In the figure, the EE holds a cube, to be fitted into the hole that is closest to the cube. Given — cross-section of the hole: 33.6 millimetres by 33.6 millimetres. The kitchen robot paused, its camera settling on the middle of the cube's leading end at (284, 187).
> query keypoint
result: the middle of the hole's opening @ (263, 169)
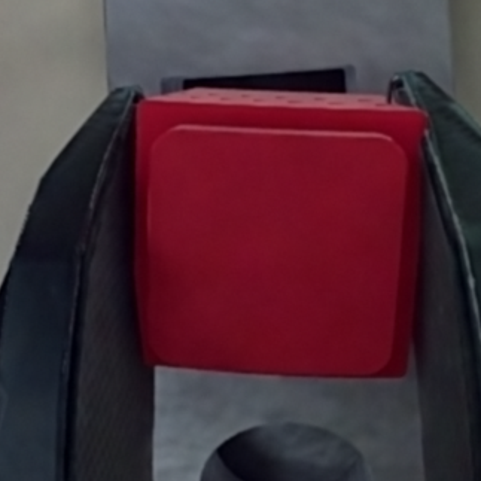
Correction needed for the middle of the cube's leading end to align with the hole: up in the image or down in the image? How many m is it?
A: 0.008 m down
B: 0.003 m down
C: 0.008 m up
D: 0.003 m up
D
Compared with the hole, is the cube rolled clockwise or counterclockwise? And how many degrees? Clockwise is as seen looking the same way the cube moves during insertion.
clockwise, 6.2 degrees
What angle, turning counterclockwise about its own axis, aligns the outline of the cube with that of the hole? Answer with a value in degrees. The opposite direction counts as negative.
6.2
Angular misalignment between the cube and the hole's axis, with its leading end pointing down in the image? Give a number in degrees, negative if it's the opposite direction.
-1.8
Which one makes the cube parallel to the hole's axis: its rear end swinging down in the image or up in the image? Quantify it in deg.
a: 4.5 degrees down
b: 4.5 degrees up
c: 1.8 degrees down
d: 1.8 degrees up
d
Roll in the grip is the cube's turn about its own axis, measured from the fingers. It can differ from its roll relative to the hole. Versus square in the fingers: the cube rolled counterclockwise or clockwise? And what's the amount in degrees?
clockwise, 5.4 degrees
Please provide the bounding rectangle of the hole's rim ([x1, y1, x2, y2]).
[159, 64, 366, 267]
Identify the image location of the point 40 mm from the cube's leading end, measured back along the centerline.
(274, 254)
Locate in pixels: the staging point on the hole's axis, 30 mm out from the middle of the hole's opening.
(251, 199)
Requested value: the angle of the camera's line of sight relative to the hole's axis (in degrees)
7.7 degrees
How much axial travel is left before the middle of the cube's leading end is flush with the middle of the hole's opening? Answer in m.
Can't tell exactly from nearly end-on: roughly 0.000 to 0.011 m. A look from the side would settle it.
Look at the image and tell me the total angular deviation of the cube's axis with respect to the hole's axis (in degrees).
1.9 degrees
